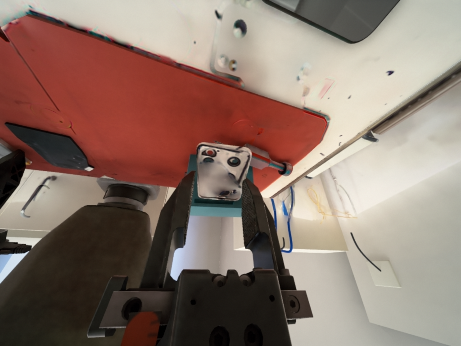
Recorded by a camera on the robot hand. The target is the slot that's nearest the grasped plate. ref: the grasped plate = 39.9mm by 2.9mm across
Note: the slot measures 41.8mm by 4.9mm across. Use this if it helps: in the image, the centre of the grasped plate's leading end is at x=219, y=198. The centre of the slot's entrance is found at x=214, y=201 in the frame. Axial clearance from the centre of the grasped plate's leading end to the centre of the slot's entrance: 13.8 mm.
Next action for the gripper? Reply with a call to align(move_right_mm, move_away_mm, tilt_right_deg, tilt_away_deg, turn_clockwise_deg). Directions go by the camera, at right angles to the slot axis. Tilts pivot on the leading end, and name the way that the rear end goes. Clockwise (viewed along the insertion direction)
align(-4.5, 2.0, -1, -13, -1)
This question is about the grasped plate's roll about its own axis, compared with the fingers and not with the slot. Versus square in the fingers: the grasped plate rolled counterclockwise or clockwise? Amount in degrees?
3 degrees clockwise
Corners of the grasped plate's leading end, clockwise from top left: x=200, y=196, x=237, y=198, x=237, y=201, x=200, y=198
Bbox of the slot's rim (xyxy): [193, 198, 234, 204]
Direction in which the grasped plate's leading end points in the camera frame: [-0.13, 0.69, 0.71]
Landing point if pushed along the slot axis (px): x=218, y=203
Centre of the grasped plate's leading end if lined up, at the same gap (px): x=214, y=196
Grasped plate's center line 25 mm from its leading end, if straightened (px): x=220, y=187
